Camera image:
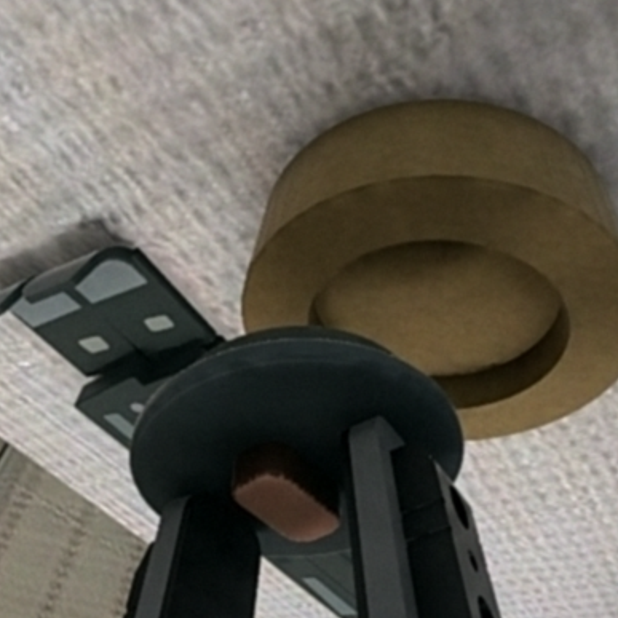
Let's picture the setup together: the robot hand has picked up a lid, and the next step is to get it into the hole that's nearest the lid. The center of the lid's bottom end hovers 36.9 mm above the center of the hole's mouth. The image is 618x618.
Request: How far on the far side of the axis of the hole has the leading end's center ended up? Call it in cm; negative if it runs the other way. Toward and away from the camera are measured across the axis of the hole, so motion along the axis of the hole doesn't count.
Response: -1.74
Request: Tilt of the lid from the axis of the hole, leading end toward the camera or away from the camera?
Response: away
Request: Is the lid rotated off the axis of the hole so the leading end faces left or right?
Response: left
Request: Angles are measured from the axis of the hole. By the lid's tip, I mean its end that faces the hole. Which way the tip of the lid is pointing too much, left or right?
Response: It points too much to the left.
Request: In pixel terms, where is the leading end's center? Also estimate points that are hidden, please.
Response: [297, 413]
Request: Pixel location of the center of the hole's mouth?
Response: [434, 335]
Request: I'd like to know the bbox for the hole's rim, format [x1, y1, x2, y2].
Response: [307, 240, 570, 409]
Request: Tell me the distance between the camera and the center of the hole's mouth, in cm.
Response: 16.8 cm
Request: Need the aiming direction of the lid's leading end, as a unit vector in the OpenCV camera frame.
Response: [-0.05, -0.55, 0.83]
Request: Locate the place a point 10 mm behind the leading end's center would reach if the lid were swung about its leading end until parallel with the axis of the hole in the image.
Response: [290, 461]
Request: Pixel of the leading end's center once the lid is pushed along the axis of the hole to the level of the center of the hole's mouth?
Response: [319, 280]
